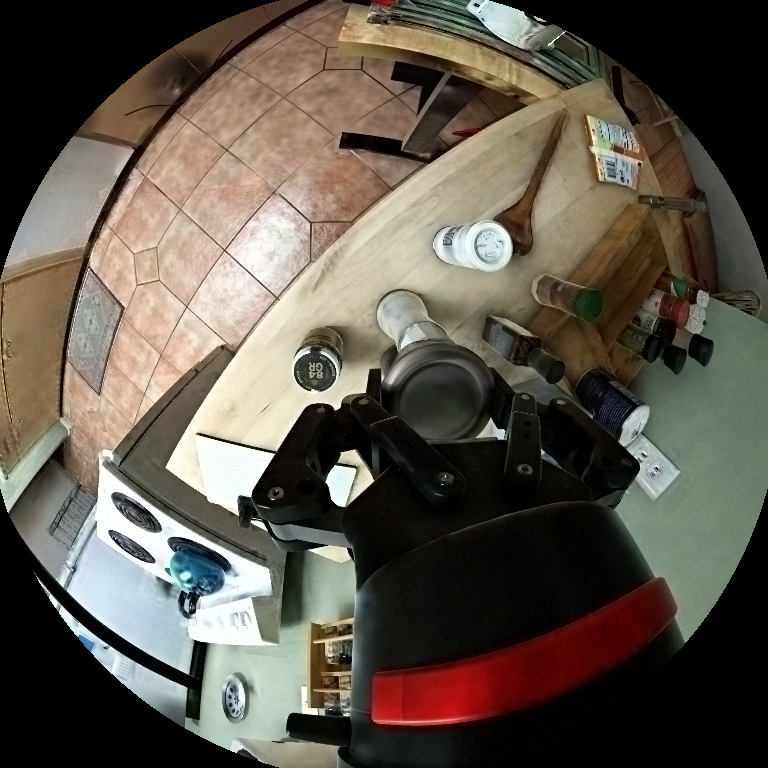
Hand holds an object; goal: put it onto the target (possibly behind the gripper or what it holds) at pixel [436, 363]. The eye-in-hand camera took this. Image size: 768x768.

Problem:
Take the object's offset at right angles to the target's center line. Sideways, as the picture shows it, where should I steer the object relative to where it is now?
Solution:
Further right
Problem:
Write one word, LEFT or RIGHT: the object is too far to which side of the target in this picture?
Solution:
LEFT
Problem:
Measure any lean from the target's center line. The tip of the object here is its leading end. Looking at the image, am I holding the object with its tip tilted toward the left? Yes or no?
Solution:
No
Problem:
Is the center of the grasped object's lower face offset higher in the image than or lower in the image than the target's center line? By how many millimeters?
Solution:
2.7 mm lower
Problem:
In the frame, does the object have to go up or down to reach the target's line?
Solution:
It has to go up in the frame.
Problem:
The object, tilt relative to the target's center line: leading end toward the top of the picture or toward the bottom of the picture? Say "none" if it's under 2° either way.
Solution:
down
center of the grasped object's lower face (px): (424, 372)
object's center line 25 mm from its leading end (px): (429, 383)
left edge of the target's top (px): (408, 364)
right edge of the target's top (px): (462, 363)
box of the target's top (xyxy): [408, 337, 461, 388]
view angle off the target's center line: 29°
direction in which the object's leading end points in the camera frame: [-0.01, -0.32, 0.95]
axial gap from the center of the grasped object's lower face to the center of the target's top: 8.2 mm
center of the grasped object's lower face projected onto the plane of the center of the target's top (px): (421, 367)
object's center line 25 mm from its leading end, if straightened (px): (433, 388)
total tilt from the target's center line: 11°
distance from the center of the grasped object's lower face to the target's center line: 11.5 mm
